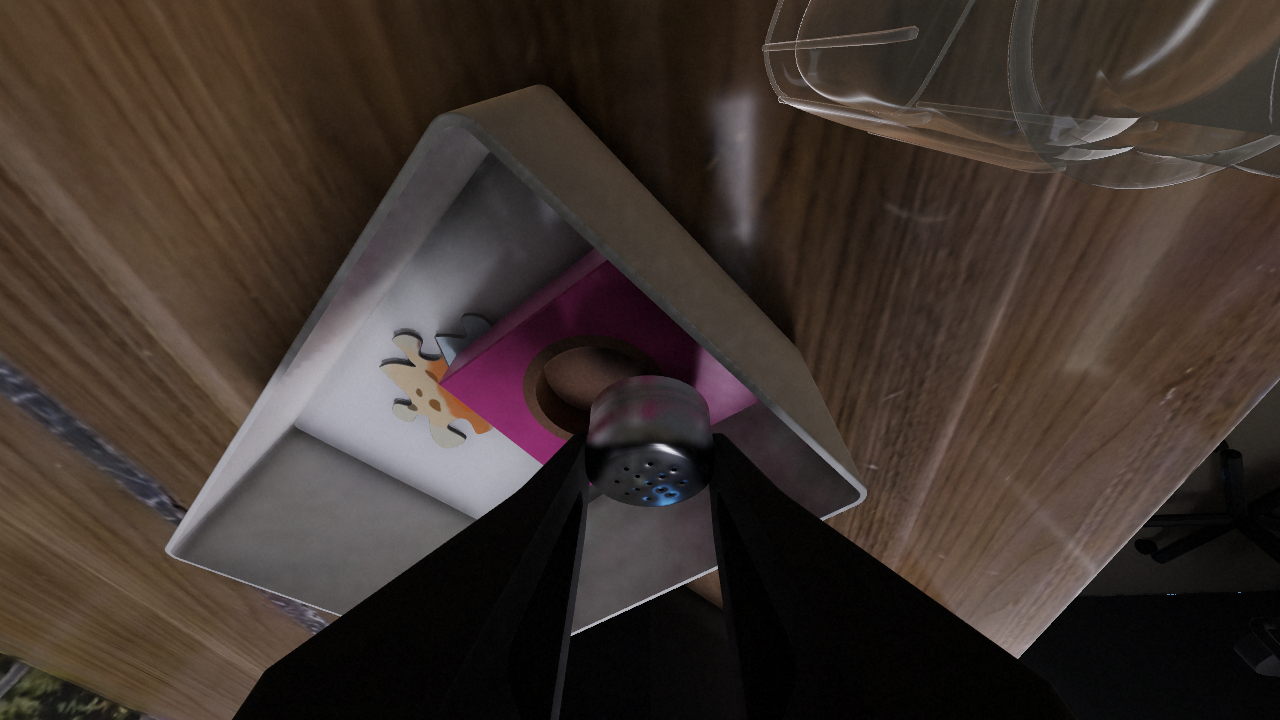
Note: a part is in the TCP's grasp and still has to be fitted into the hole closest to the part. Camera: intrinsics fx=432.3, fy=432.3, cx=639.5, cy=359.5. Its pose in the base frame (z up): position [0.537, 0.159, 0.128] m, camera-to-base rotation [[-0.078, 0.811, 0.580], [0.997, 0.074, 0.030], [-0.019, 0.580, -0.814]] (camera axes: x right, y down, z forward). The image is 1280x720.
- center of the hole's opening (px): [596, 396]
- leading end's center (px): [649, 416]
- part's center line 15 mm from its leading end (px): [649, 462]
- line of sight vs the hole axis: 40.8°
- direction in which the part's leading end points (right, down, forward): [0.02, -0.68, 0.73]
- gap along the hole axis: 11.5 mm
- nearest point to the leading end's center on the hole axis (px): [592, 422]
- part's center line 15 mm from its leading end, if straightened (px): [649, 457]

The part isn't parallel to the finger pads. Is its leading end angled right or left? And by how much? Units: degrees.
0.0°

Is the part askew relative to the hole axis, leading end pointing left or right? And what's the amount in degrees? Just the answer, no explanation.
0.8° left

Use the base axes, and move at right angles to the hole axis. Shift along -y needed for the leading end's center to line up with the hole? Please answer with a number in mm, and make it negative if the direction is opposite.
16.3

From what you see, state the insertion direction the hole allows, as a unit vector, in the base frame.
[0.00, 0.00, -1.00]

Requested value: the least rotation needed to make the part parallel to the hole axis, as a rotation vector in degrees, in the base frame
[1, -8, 0]

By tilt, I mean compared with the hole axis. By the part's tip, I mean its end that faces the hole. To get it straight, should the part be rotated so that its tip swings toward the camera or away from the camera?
Away from the camera

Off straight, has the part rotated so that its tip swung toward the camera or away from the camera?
Toward the camera

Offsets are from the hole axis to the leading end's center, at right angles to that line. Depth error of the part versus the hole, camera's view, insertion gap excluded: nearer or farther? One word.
nearer

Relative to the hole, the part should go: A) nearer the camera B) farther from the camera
B

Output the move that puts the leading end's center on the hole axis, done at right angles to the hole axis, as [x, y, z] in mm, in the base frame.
[3.9, -16.3, 0.0]
